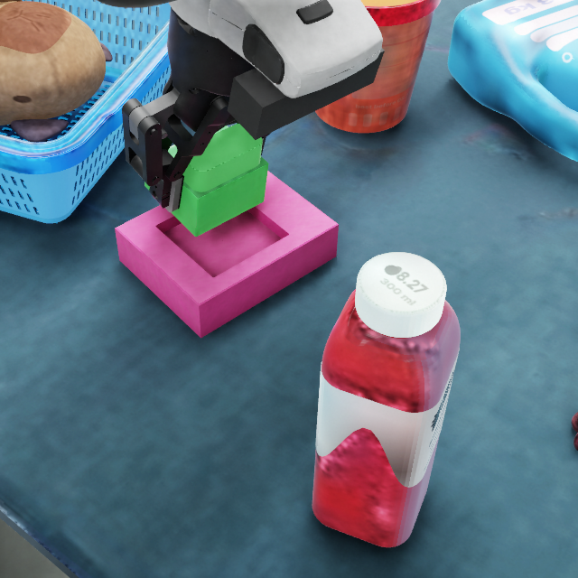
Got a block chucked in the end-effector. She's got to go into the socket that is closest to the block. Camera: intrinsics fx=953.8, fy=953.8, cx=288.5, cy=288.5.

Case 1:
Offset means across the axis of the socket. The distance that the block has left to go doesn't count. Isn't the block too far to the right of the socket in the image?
No

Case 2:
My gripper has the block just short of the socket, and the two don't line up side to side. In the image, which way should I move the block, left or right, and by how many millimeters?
Right, 11 mm

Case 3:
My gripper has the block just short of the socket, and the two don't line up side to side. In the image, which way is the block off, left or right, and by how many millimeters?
Left, 11 mm

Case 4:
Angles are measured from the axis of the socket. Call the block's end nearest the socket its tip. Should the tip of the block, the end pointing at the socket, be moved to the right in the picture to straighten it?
Yes

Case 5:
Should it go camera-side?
Yes.

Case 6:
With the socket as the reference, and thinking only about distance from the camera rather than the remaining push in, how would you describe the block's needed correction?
Closer to the camera

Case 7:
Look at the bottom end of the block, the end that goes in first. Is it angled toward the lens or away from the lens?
away
